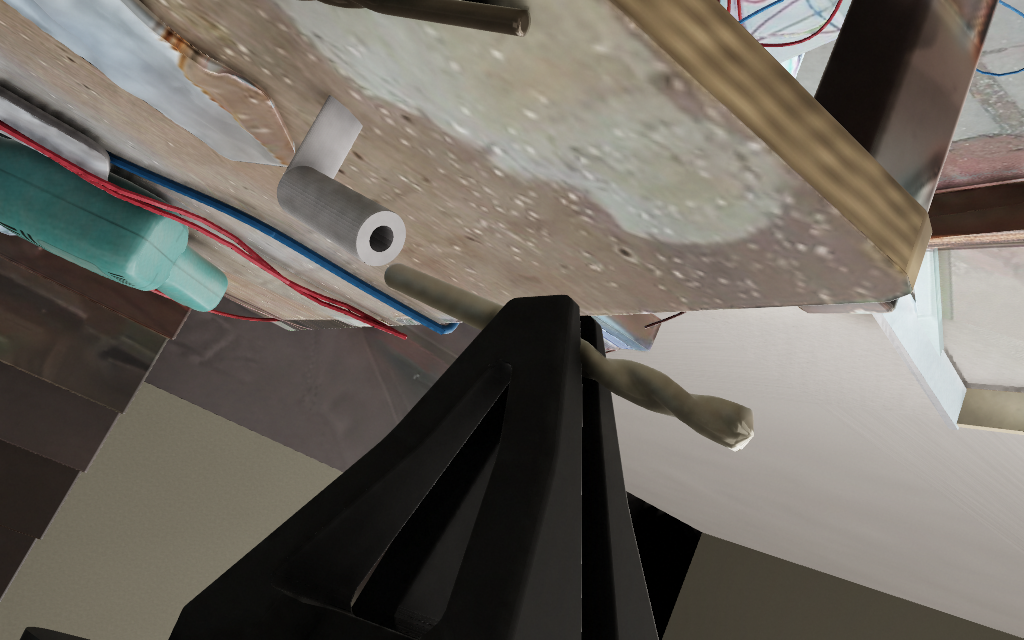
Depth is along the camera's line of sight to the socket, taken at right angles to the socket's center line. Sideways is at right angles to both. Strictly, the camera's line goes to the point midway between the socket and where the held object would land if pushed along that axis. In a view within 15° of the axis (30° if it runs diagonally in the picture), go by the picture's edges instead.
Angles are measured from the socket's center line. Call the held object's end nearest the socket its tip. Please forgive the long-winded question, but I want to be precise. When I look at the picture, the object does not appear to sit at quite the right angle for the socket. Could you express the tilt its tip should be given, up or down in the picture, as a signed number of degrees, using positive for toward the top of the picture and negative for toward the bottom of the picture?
+5°

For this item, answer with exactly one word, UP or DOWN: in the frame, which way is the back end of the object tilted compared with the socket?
UP

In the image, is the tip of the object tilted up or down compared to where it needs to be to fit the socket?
down

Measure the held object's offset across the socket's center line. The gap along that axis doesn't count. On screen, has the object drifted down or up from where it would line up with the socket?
Down

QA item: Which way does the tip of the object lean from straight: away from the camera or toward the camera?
The tip leans 10° away from the camera.

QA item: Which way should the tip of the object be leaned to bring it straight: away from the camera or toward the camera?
The tip should be leaned 10° toward the camera.

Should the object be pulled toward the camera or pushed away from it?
pushed

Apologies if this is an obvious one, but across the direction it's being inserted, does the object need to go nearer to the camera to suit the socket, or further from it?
further
